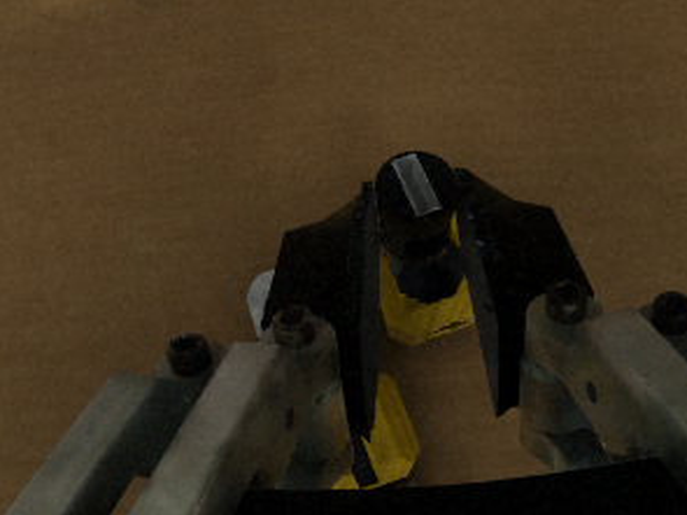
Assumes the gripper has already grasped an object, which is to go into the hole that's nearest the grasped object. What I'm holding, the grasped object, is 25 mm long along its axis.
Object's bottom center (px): (414, 238)
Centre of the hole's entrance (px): (428, 266)
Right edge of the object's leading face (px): (448, 241)
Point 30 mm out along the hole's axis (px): (434, 228)
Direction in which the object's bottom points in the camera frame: [0.06, 0.50, 0.86]
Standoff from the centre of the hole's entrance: 6 mm
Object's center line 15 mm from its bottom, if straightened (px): (416, 218)
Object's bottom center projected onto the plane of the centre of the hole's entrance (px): (414, 245)
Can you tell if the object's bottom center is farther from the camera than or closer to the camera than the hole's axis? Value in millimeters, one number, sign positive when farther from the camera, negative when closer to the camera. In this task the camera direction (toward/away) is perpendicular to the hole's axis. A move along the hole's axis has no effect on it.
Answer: 5
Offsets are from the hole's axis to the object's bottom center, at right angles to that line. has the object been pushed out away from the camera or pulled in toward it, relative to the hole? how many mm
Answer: pushed out away from the camera, 5 mm
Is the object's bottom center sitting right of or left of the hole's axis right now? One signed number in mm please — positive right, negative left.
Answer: -4
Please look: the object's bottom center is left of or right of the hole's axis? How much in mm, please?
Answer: 4 mm left
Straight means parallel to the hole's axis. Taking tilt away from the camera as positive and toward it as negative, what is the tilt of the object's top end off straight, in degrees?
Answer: +8.8°
